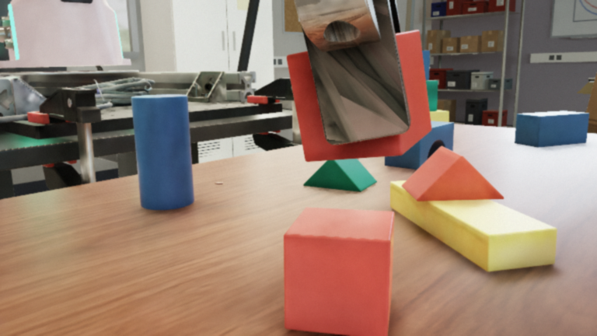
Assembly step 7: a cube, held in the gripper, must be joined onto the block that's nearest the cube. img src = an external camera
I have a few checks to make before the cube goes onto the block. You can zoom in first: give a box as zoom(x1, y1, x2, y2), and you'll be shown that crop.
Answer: zoom(210, 6, 540, 336)
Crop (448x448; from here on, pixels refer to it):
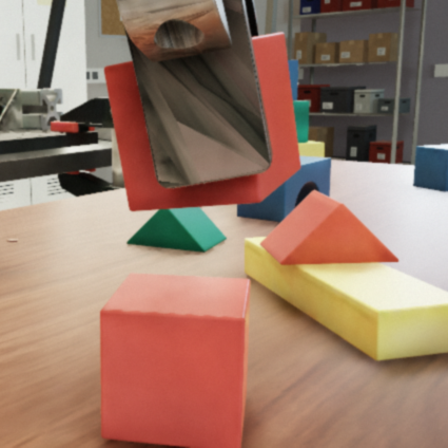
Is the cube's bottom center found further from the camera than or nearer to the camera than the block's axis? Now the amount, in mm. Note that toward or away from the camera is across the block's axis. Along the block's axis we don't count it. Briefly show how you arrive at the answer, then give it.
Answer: Bottom at [218, 190], block at [180, 292]
Gap along the axis ≈ 22.8 mm
Pushed straight on, it lands at [216, 291]
Its miss has a component of 1.6 px further from the camera
Scale that way ≈ 1.38 px/mm
Offset = 1.6 / 1.38 = 1.2 mm
So: 1.2 mm further
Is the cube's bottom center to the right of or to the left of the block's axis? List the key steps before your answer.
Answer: Bottom at [218, 190], block at [180, 292]
Gap along the axis ≈ 22.8 mm
Pushed straight on, it lands at [216, 291]
Its miss has a component of 36.8 px to the right
Scale that way ≈ 4.53 px/mm
Offset = 36.8 / 4.53 = 8.1 mm
So: Right
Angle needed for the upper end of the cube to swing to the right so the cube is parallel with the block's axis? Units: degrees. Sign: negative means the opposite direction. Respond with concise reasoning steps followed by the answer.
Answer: Bottom at [218, 190]
10 mm back along its center line: [210, 144]
If it were straight, that would be at [218, 143]
The difference has a component of 7.9 px to the left
At about 4.75 px/mm, that's 7.9 / 4.75 = 1.7 mm
Its upper end leans asin(1.7 / 10) = 10° that way, so its bottom points to the right
So: 10
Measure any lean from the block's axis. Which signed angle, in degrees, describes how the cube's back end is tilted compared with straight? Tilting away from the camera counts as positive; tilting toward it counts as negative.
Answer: -2°
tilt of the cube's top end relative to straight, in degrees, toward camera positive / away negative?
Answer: +2°
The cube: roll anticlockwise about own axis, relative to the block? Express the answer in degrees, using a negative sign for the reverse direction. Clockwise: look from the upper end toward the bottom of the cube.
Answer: -17
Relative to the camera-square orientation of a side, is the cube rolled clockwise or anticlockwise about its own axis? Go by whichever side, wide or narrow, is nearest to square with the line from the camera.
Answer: Clockwise
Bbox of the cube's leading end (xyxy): [128, 169, 302, 212]
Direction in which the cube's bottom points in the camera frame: [0.19, 0.96, 0.21]
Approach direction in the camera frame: [0.02, 0.98, 0.20]
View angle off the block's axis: 72°
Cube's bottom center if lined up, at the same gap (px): [180, 190]
